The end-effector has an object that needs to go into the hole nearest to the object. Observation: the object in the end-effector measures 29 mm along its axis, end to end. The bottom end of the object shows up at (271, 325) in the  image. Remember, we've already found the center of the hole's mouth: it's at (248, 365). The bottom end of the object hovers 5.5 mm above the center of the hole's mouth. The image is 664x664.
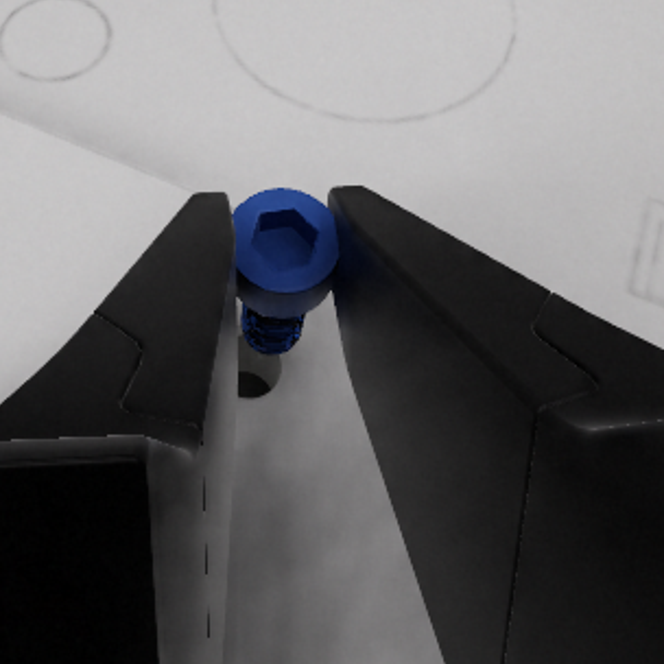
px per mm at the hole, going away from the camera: 6.9
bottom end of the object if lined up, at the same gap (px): (250, 350)
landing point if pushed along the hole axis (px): (268, 341)
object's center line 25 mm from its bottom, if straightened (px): (285, 236)
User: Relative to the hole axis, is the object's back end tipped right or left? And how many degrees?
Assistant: 0 degrees
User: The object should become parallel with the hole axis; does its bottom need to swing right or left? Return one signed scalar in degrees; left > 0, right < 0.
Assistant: 0
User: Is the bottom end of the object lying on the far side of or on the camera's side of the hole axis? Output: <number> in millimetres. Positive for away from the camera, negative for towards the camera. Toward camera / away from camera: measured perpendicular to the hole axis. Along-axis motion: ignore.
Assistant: 4.1
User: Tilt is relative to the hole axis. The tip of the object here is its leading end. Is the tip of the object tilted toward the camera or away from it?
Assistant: away
